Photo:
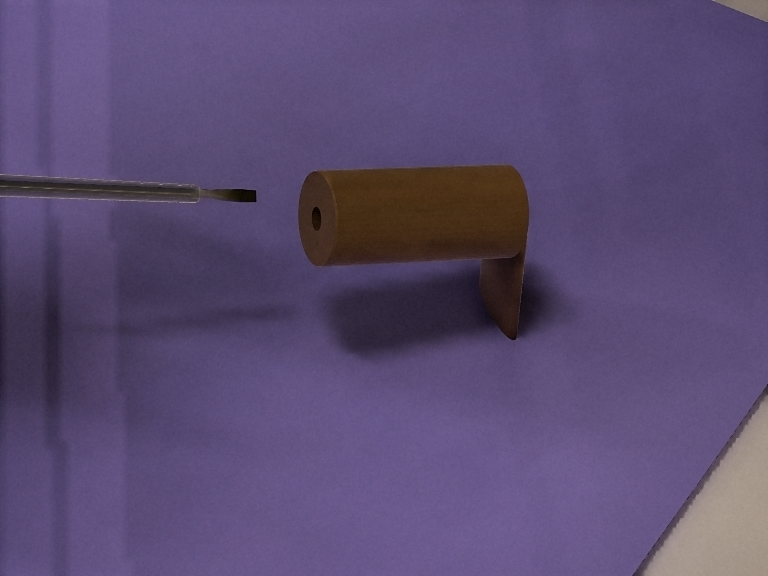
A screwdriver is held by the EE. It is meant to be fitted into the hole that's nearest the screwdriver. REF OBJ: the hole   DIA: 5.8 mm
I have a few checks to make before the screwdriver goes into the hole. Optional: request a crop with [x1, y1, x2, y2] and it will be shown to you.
[130, 50, 360, 280]
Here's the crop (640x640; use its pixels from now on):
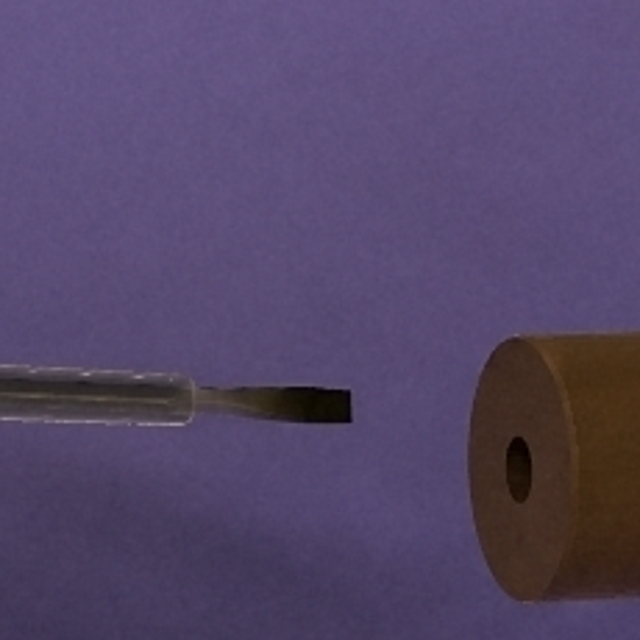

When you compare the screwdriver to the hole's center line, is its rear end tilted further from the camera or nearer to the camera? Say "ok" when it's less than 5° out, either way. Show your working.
Leading end at x=350, y=407
20 mm back along its center line: x=124, y=397
If it were straight, that would be at x=126, y=415
The difference has a component of 2.9 px further from the camera
At about 4.06 px/mm, that's 2.9 / 4.06 = 0.7 mm
Its rear end leans asin(0.7 / 20) = 2° that way, so its leading end points nearer to the camera
Answer: ok

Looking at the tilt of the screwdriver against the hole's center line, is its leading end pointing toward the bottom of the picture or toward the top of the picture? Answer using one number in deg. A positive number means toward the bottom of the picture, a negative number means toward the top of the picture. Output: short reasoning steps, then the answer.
Leading end at x=350, y=407
20 mm back along its center line: x=124, y=397
If it were straight, that would be at x=126, y=415
The difference has a component of 18.1 px toward the top of the picture
At about 12.02 px/mm, that's 18.1 / 12.02 = 1.5 mm
Its rear end leans asin(1.5 / 20) = 4° that way, so its leading end points toward the bottom of the picture
Answer: +4

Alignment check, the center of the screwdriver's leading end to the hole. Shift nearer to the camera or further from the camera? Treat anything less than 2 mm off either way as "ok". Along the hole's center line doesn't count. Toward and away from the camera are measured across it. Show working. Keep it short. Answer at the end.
Leading end at x=350, y=407, hole at x=518, y=469
Gap along the axis ≈ 12.7 mm
Pushed straight in, it lands at x=489, y=402
Its miss has a component of 26.4 px further from the camera
Scale that way ≈ 4.57 px/mm
Offset = 26.4 / 4.57 = 5.8 mm
Answer: Nearer
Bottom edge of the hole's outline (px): x=520, y=503
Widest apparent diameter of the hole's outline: 68 px
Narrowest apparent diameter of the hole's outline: 26 px
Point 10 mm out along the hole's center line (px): x=409, y=474
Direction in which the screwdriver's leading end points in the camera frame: [0.92, 0.03, 0.38]
